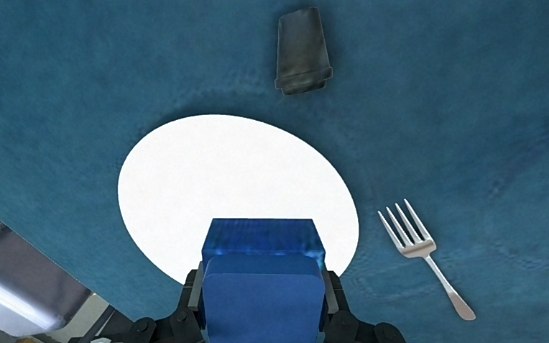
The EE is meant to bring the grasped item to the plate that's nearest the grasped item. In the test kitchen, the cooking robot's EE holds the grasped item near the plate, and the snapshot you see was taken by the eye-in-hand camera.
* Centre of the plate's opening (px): (229, 237)
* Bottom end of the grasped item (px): (261, 259)
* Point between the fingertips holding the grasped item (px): (261, 271)
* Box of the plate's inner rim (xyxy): [122, 122, 353, 303]
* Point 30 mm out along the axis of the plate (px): (220, 262)
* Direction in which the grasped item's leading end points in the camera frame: [0.05, -0.48, 0.87]
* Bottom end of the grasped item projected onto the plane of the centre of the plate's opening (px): (268, 226)
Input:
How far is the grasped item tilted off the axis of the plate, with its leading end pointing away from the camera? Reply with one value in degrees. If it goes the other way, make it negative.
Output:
+15
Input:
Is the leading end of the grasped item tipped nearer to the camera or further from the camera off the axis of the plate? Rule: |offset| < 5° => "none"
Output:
Further
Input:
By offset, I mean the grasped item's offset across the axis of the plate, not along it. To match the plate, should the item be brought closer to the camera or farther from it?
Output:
Farther
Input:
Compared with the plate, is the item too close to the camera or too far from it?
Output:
Too close
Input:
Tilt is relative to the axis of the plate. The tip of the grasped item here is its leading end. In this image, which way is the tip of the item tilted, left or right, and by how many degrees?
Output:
Left, 6 degrees
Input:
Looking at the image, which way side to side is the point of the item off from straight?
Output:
Left
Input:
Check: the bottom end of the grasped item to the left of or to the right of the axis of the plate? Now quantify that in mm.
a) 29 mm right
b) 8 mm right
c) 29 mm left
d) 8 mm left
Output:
a
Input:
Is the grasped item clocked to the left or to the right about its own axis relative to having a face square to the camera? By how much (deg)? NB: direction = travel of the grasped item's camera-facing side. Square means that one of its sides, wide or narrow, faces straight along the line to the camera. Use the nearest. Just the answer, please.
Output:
2° right
